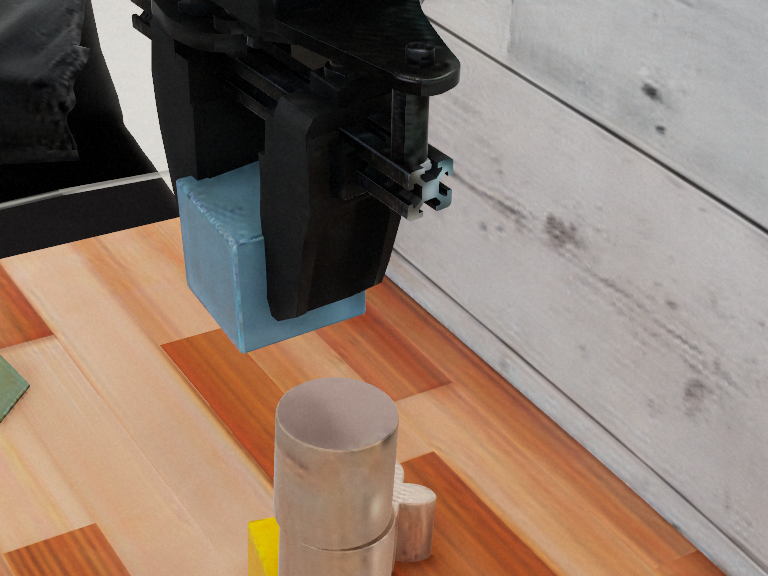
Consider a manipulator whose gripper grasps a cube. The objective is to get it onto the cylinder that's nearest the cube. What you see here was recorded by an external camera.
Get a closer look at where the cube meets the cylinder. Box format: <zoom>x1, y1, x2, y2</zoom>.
<zoom>100, 180, 470, 550</zoom>
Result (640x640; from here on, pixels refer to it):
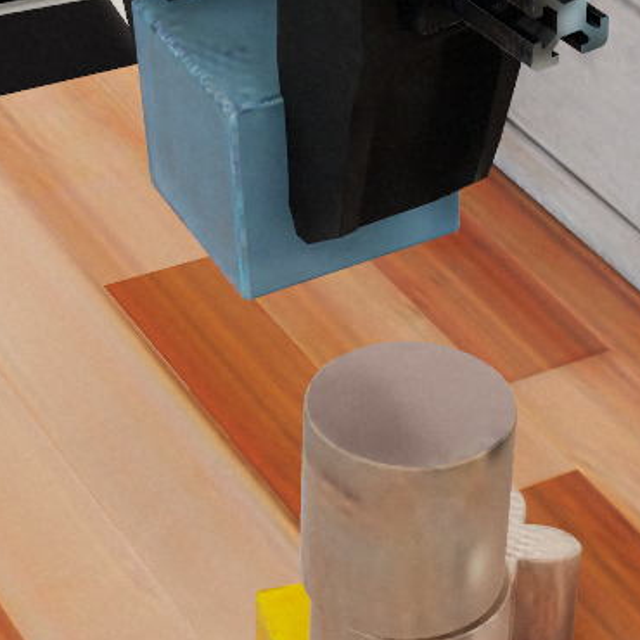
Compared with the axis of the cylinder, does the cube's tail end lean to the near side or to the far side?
near side
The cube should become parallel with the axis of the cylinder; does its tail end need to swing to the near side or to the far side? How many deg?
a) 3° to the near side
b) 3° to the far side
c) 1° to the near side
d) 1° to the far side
b
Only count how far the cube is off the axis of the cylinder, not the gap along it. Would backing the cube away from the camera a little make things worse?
No
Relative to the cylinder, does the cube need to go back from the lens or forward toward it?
Back from the lens, 4.1 mm.
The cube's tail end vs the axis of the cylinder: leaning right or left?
left
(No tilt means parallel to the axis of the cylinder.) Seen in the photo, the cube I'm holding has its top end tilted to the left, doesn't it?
Yes
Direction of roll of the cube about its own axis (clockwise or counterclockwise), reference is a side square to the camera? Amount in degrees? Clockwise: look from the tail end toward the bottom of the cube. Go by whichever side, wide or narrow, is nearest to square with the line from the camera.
counterclockwise, 24°
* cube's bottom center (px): (303, 208)
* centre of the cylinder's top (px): (411, 401)
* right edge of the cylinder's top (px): (518, 405)
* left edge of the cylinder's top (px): (302, 397)
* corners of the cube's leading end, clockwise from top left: (148, 184), (357, 120), (461, 233), (242, 305)
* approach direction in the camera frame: [-0.06, 0.85, 0.53]
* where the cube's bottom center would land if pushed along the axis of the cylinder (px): (298, 416)
